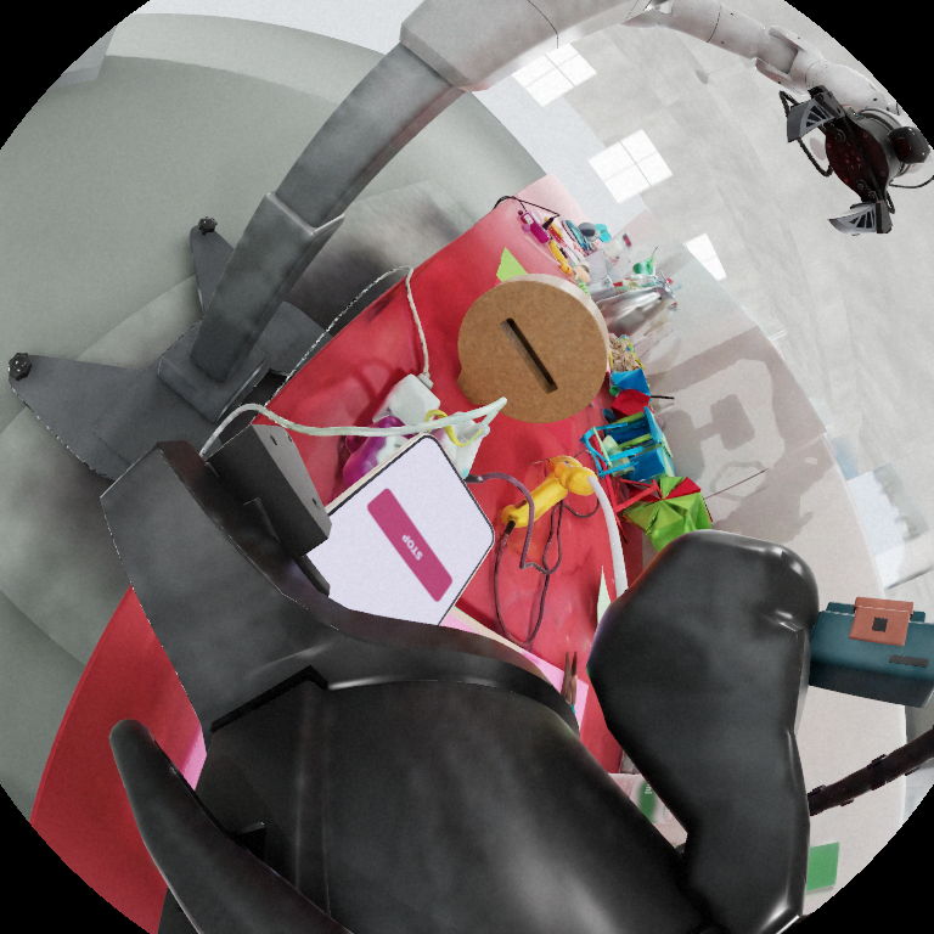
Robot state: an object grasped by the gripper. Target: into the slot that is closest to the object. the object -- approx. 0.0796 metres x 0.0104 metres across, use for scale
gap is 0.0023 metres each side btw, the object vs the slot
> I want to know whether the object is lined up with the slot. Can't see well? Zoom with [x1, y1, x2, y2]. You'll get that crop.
[160, 140, 690, 670]
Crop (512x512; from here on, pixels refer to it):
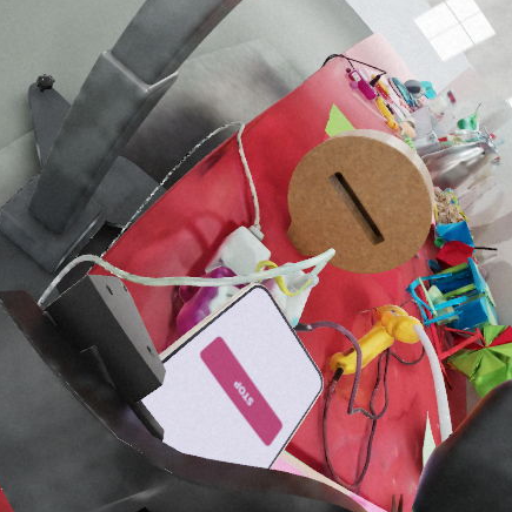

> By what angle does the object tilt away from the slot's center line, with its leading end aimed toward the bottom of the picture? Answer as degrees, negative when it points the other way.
6

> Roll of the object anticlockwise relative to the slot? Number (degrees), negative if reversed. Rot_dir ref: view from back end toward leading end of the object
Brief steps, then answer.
Across its leading end, its midline runs from x=261, y=287 to x=318, y=377
Matched to the slot, that would run from x=260, y=287 to x=319, y=376
So it's rolled about 1° clockwise
Answer: -1

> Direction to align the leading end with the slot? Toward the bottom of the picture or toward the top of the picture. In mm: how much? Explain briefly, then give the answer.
Leading end at x=290, y=333, slot at x=357, y=209
Gap along the axis ≈ 184.1 mm
Pushed straight in, it lands at x=359, y=219
Its miss has a component of 10.1 px toward the bottom of the picture
Scale that way ≈ 0.91 px/mm
Offset = 10.1 / 0.91 = 11.1 mm
Answer: up, 11.1 mm

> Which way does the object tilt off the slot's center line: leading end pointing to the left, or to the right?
right

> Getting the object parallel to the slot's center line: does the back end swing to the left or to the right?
right

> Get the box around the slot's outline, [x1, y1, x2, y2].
[327, 170, 385, 246]

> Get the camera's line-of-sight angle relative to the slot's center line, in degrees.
25°

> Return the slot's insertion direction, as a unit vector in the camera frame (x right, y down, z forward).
[0.36, -0.58, 0.73]

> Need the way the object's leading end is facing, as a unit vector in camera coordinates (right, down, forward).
[0.44, -0.48, 0.76]

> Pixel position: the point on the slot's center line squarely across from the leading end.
x=285, y=318

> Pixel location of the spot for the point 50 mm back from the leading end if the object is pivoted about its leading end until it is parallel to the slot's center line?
x=255, y=392
